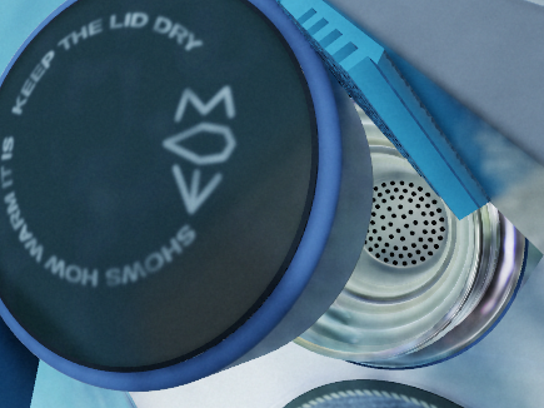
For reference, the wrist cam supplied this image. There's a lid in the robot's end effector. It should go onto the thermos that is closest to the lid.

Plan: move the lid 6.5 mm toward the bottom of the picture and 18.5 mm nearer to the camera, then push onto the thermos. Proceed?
Not yet. Tilt the lid's tail end 5° toward the bottom of the picture and 7° further from the camera, pivoting on its leading end. Then make that move, and guide it straight on.
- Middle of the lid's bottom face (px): (197, 184)
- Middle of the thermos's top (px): (335, 224)
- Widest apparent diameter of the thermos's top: 272 px
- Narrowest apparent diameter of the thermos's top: 253 px
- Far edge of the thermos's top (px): (222, 217)
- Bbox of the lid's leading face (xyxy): [65, 27, 374, 363]
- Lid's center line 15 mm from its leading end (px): (159, 171)
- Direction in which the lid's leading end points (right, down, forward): [0.47, 0.23, 0.85]
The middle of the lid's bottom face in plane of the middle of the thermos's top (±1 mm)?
No
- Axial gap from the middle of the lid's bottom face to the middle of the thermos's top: 22.8 mm
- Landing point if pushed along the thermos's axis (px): (253, 189)
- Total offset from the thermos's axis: 19.6 mm
